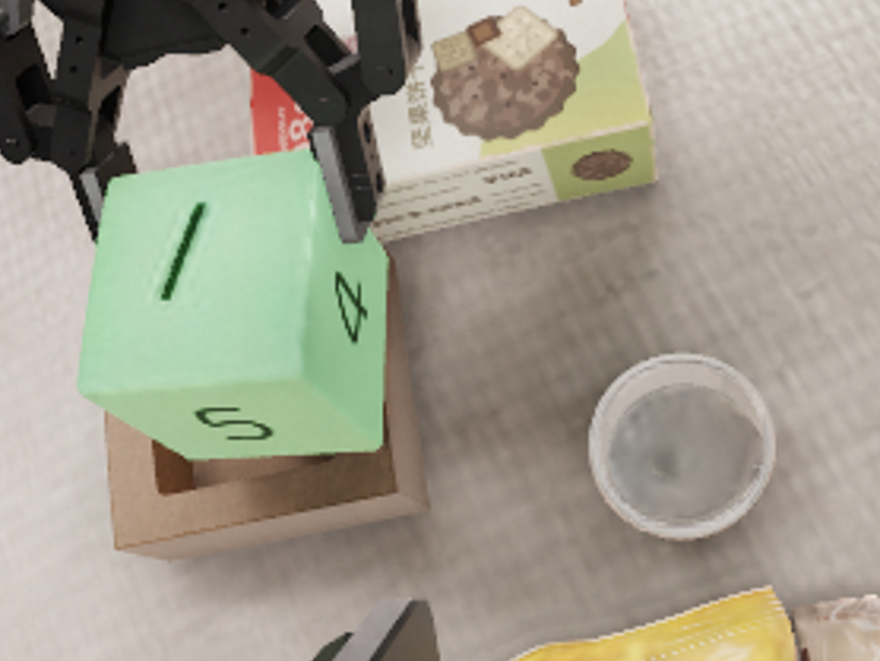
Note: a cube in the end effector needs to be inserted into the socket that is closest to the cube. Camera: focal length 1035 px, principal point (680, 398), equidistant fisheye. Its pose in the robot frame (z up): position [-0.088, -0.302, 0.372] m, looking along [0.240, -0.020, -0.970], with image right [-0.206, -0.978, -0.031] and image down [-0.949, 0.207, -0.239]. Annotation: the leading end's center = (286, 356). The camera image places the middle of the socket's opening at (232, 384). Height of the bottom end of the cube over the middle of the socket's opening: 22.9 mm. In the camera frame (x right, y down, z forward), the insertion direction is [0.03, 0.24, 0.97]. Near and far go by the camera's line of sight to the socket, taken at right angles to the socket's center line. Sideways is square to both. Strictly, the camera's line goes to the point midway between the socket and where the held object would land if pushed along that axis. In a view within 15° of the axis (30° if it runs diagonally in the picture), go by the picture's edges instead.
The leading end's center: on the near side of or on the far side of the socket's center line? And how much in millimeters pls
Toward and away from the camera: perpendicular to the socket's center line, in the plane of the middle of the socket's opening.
near side, 25 mm
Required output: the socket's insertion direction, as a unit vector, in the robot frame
[0.00, 0.00, -1.00]
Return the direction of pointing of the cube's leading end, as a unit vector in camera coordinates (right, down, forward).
[0.05, 0.32, 0.95]
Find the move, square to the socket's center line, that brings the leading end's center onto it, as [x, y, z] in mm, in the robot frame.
[3.2, 30.9, 0.0]
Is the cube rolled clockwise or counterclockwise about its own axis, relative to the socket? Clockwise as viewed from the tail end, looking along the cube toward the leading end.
clockwise
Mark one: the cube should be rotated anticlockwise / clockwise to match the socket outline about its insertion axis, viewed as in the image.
anticlockwise
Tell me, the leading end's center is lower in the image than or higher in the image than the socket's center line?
higher
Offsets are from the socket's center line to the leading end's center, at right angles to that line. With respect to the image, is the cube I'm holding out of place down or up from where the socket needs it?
up
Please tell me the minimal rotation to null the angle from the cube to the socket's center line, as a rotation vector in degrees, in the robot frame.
[0, -5, 0]
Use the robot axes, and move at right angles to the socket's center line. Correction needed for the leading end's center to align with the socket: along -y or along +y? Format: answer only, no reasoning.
+y
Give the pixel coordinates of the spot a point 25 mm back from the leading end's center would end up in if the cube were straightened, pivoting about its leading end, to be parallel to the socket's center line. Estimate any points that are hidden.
(255, 333)
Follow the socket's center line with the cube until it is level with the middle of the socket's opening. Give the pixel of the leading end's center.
(311, 374)
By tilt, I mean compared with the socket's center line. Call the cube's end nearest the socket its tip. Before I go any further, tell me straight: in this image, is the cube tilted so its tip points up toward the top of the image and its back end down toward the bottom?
No
